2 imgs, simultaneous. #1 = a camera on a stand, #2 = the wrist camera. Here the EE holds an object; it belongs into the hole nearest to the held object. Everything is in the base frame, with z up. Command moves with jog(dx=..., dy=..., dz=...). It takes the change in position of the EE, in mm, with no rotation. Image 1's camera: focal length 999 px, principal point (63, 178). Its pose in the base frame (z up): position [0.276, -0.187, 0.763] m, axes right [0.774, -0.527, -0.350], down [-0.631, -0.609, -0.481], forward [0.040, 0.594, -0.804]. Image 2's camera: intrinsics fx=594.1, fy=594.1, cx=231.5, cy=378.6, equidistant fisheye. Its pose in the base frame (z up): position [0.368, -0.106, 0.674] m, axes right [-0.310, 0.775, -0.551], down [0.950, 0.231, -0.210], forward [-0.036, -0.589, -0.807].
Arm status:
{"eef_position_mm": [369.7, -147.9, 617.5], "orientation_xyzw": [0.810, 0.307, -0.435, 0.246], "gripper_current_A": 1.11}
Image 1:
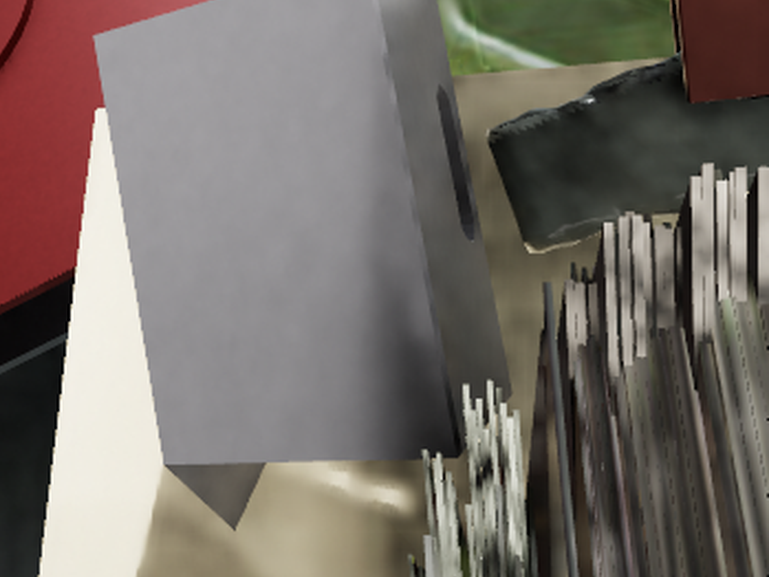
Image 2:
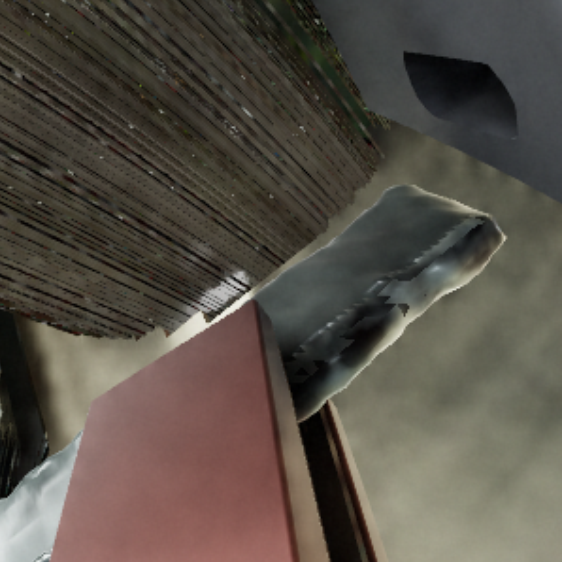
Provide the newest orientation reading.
[0.810, 0.307, -0.435, 0.246]

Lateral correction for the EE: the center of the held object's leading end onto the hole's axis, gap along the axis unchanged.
jog(dx=-4.6, dy=0.7, dz=16.2)
